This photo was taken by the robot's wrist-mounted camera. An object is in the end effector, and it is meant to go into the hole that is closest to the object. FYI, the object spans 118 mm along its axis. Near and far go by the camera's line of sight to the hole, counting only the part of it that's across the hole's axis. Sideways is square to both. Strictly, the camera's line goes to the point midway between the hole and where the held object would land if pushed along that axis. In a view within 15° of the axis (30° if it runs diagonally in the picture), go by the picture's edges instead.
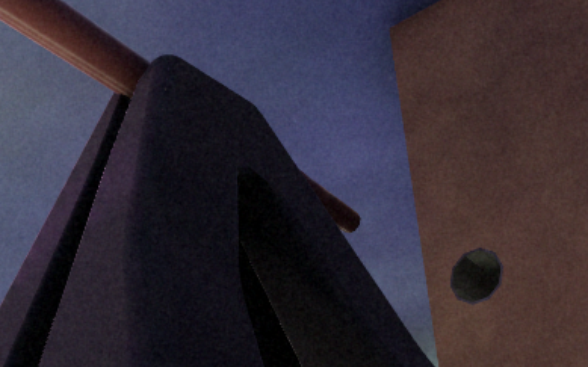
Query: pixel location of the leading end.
(351, 222)

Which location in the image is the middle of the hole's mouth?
(476, 275)

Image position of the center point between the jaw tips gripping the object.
(185, 96)

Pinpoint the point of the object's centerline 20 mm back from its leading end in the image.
(238, 147)

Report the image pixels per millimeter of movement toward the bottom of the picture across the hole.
7.2

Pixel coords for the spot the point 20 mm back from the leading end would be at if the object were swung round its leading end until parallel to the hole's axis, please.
(245, 150)

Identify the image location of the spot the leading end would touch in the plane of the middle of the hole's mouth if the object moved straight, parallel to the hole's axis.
(459, 296)

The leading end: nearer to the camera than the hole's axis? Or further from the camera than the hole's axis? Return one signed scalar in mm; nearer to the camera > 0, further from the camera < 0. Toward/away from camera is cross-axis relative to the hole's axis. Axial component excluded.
-0.1

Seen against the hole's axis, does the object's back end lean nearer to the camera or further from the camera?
further
